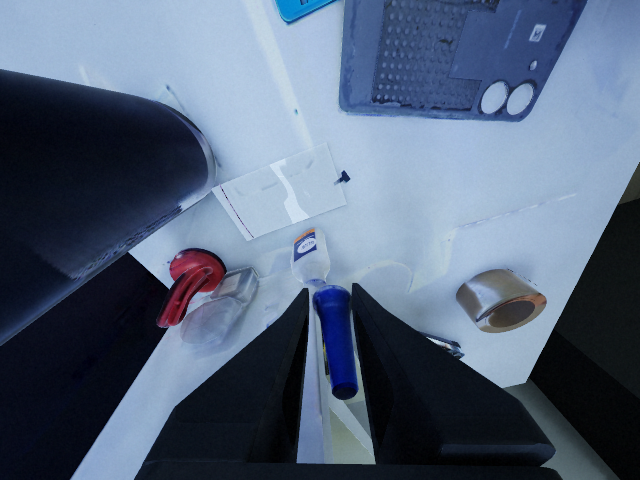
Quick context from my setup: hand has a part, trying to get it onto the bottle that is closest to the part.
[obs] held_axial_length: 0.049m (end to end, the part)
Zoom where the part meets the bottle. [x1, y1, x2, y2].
[260, 220, 510, 470]
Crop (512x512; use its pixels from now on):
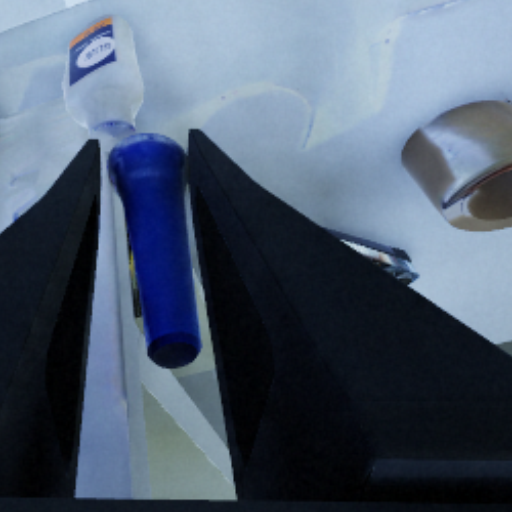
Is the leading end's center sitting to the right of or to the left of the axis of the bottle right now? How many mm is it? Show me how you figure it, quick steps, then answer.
Leading end at [146, 161], bottle at [113, 136]
Gap along the axis ≈ 30.3 mm
Pushed straight on, it lands at [135, 94]
Its miss has a component of 27.1 px to the right
Scale that way ≈ 2.76 px/mm
Offset = 27.1 / 2.76 = 9.8 mm
Answer: right, 9.8 mm
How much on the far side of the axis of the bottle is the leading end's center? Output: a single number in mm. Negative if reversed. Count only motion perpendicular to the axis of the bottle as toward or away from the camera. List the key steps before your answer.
Leading end at [146, 161], bottle at [113, 136]
Gap along the axis ≈ 30.3 mm
Pushed straight on, it lands at [135, 94]
Its miss has a component of 39.0 px nearer to the camera
Scale that way ≈ 2.08 px/mm
Offset = 39.0 / 2.08 = 18.8 mm
Answer: -18.8
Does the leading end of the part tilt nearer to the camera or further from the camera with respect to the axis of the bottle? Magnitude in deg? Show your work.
If it were straight, the part would be seen about 49° from end-on
It's seen about 42° from end-on
Its rear end leans 49 - 42 = 7° nearer to the camera, so its leading end points further from the camera
Answer: further, 7 deg
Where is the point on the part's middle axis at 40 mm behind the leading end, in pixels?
[169, 306]
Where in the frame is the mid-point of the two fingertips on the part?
[143, 150]
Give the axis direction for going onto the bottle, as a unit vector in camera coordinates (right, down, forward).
[-0.08, -0.52, 0.85]
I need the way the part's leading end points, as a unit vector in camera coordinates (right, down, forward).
[-0.05, -0.42, 0.91]
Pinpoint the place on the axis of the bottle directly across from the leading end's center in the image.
[118, 207]
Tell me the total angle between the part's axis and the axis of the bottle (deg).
7 deg
